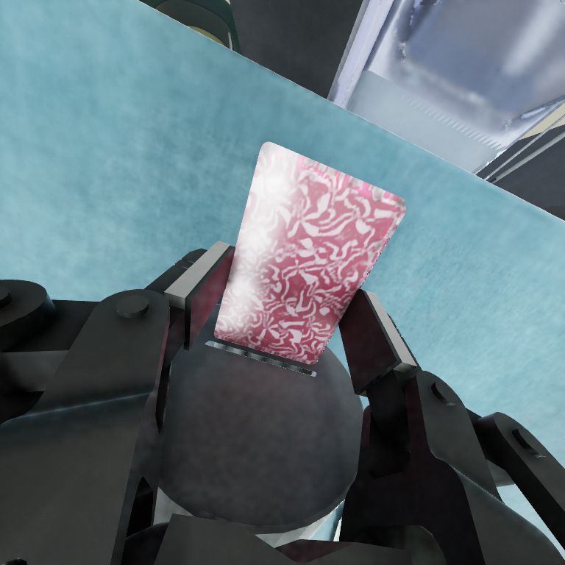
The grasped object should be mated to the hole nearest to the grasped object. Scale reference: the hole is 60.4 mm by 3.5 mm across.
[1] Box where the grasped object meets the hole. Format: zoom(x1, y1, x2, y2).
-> zoom(70, 130, 410, 470)
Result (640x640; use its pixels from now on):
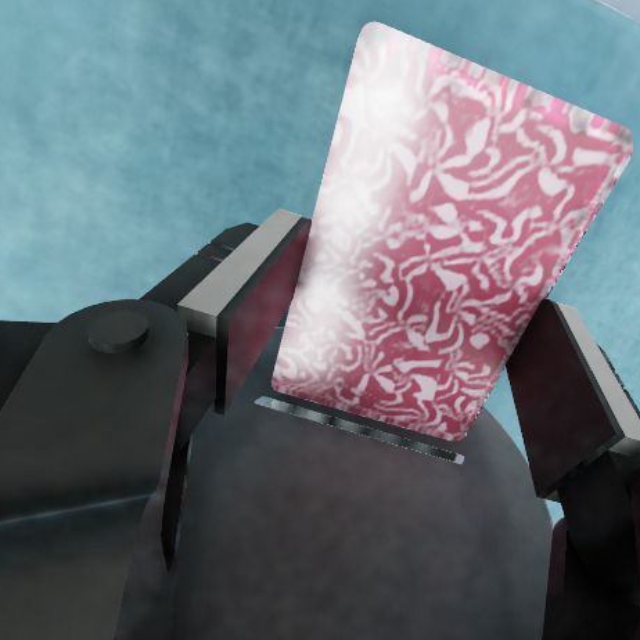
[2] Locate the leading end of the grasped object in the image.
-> (369,417)
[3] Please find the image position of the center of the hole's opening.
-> (364,431)
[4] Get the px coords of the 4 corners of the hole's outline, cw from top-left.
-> (267,397), (456,454), (458,463), (262,405)
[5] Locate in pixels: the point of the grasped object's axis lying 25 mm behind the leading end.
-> (398,349)
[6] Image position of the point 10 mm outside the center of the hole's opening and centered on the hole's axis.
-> (375,404)
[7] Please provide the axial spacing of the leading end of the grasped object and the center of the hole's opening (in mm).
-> 5.0
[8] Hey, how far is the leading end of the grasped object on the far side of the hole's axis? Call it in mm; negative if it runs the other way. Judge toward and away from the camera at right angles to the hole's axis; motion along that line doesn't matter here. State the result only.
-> -0.1
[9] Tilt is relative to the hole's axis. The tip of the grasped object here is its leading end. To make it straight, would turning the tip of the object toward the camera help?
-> Yes
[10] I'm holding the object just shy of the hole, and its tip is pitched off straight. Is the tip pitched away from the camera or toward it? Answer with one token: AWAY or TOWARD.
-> AWAY
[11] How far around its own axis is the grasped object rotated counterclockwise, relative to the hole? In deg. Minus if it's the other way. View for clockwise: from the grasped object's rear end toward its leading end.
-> 0.0
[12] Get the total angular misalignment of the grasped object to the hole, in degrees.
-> 4.0
